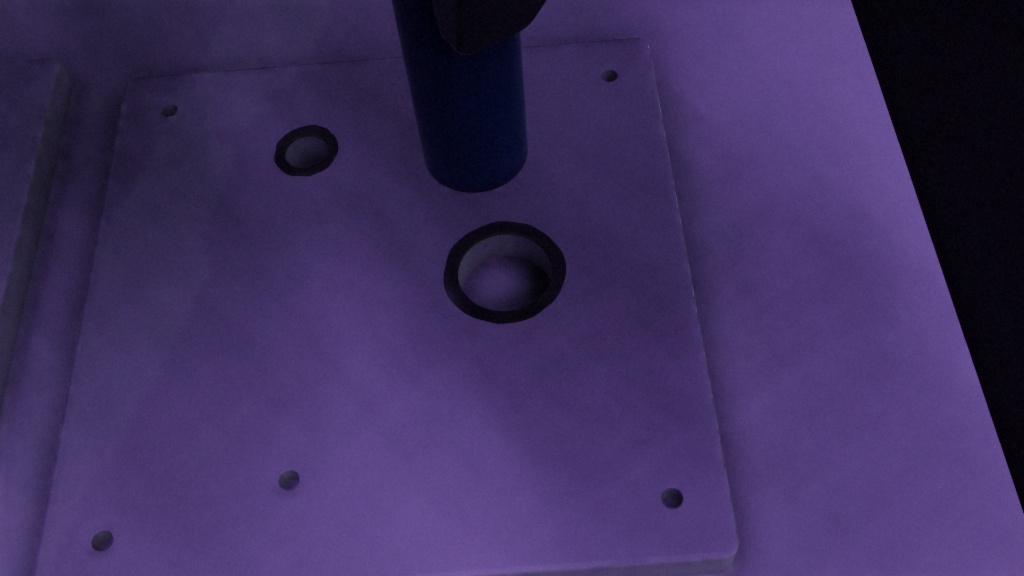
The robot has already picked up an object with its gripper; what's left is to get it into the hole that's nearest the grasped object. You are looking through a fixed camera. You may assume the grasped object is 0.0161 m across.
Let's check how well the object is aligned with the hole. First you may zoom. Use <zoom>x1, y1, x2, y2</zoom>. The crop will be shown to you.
<zoom>350, 30, 720, 400</zoom>
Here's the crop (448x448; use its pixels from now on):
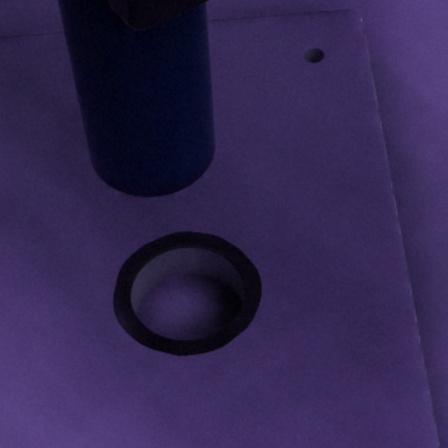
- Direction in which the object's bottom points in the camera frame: [0.06, 0.52, 0.85]
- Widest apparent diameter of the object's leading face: 126 px
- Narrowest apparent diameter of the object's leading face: 98 px
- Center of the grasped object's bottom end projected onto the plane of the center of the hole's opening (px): [170, 290]
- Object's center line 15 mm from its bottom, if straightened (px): [142, 65]
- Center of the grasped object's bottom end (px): [152, 148]

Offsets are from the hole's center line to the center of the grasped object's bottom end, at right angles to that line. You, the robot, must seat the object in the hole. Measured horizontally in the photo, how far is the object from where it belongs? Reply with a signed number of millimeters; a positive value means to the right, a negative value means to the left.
-3 mm

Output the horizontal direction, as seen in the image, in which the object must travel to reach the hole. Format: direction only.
right
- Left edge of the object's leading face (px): [89, 155]
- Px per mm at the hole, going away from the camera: 5.6
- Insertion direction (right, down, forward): [0.05, 0.53, 0.85]
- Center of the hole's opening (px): [187, 291]

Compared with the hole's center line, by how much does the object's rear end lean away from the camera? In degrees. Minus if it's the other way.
-1
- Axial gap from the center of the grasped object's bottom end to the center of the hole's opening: 33 mm

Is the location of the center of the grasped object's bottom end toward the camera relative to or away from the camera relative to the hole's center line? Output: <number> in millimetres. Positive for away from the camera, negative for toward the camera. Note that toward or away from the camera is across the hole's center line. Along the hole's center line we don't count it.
0
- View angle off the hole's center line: 33°
